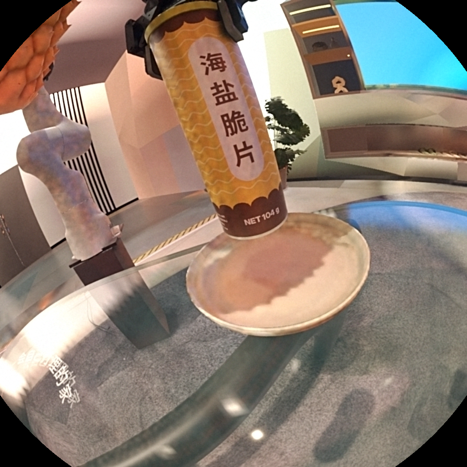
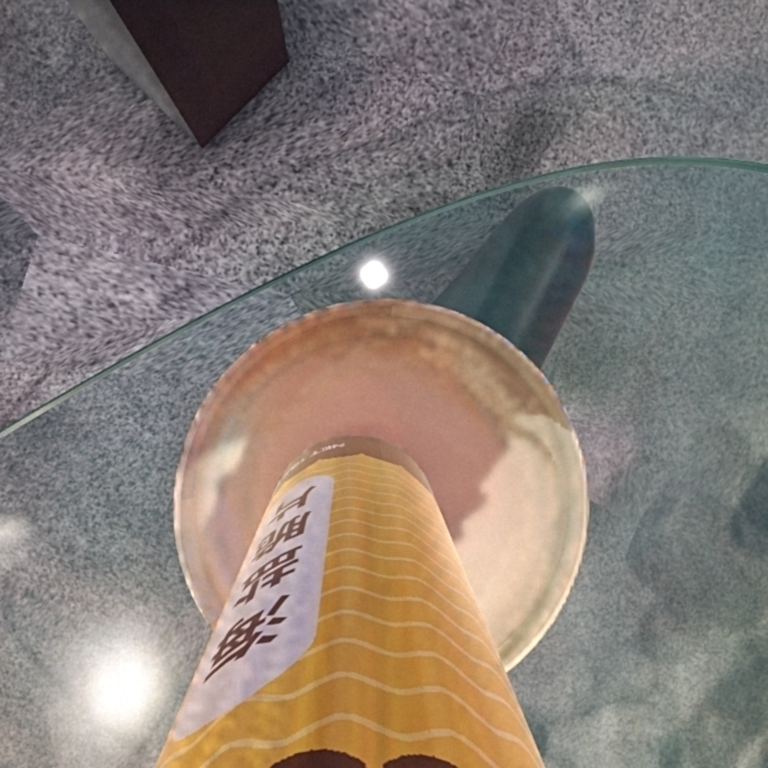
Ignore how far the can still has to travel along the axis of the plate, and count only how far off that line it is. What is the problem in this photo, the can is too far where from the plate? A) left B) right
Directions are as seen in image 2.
A
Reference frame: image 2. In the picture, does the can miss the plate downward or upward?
It misses upward in the picture.
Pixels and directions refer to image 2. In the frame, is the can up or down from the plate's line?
It's up from the line in the frame.
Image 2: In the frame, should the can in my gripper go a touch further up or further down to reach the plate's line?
down
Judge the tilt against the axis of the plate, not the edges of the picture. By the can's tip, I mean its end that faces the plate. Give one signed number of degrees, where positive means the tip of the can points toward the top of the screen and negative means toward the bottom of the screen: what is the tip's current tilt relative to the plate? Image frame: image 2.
8
